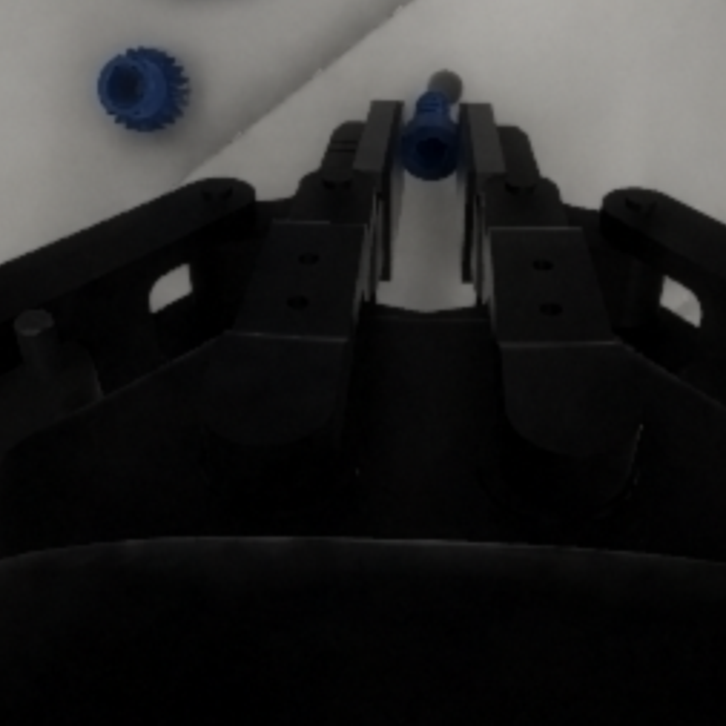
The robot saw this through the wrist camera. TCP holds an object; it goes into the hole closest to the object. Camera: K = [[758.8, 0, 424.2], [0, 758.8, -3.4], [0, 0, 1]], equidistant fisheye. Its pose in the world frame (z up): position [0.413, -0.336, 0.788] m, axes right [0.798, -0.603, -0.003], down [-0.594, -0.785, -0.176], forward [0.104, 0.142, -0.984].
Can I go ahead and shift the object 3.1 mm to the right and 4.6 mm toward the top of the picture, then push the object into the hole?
Not yet. Swing the object's top 22° toward the top of the picture, pivoting on its lower end. Then make that move, and slide it straight in.

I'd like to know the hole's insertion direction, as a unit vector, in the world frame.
[0.00, 0.00, -1.00]

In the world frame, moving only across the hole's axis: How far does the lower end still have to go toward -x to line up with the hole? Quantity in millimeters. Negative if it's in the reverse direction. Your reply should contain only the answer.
-5.2

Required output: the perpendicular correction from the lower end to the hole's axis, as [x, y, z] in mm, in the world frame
[5.2, 1.9, 0.0]

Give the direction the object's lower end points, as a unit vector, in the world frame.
[0.25, 0.29, -0.92]

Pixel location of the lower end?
x=432, y=106

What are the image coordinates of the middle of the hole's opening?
x=444, y=88

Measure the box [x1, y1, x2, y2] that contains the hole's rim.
[426, 70, 462, 106]

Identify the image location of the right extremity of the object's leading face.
x=449, y=106

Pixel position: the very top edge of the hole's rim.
x=444, y=70

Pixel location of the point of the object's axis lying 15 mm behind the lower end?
x=430, y=130

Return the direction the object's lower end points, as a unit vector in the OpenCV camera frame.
[0.03, -0.21, 0.98]

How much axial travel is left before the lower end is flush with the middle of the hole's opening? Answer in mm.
Unclear from nearly end-on: roughly 0 to 11 mm. A side view would help.

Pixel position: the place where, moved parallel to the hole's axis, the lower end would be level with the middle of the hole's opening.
x=432, y=107

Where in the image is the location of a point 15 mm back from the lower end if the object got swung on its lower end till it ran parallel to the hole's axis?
x=432, y=104
